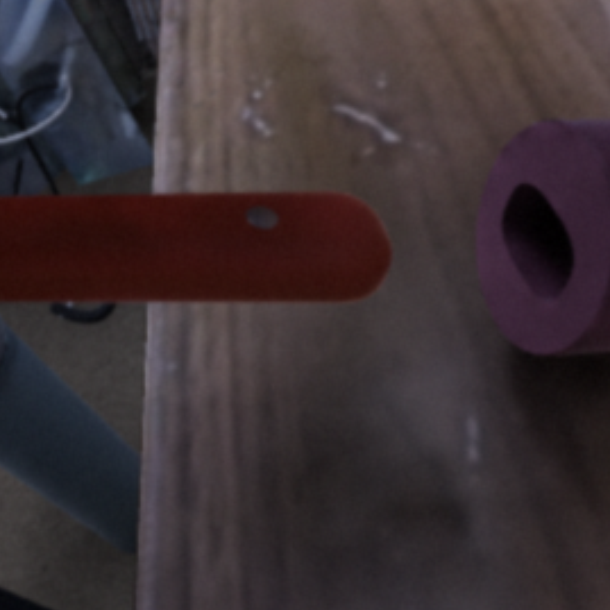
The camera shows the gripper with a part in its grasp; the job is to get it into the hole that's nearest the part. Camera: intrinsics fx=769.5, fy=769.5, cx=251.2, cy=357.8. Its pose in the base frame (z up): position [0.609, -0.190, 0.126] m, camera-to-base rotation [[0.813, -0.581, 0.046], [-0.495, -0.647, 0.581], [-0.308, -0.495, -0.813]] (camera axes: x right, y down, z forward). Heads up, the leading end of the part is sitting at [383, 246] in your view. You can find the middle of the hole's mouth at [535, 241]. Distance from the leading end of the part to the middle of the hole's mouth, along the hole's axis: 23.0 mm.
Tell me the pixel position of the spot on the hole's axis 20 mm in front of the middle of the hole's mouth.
[408, 246]
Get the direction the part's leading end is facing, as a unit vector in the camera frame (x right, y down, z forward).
[0.96, -0.04, 0.27]
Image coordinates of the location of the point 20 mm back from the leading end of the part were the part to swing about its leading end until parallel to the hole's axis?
[244, 252]
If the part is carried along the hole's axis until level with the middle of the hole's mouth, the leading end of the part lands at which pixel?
[528, 239]
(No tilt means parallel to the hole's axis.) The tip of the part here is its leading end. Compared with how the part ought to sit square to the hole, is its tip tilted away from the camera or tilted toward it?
Away from the camera
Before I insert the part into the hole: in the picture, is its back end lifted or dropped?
Lifted
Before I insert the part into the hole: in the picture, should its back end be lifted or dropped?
Dropped
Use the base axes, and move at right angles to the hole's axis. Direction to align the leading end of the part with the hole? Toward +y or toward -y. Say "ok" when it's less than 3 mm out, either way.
ok
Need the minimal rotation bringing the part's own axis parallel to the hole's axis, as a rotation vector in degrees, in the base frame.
[-1, -3, 0]
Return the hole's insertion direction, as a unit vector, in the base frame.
[0.84, -0.30, -0.45]
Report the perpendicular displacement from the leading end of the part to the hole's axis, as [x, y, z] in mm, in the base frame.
[0.0, -1.4, 0.9]
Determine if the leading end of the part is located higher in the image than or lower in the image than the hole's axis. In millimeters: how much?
0.2 mm higher
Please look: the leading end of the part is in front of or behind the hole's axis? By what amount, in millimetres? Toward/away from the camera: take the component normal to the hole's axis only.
1.6 mm behind
